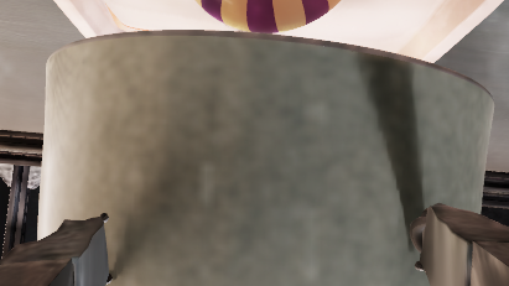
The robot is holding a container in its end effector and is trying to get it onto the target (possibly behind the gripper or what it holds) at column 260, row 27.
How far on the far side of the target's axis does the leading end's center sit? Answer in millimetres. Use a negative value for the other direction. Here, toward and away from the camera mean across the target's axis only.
3.5
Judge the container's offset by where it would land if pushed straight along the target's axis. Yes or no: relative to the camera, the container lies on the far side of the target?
Yes
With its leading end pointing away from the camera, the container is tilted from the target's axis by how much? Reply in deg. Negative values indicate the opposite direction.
-1
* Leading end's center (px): (267, 91)
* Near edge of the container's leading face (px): (275, 29)
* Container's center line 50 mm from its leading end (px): (252, 266)
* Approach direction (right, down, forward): [0.09, -0.98, 0.15]
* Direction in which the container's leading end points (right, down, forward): [0.09, -0.99, 0.14]
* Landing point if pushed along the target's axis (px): (272, 32)
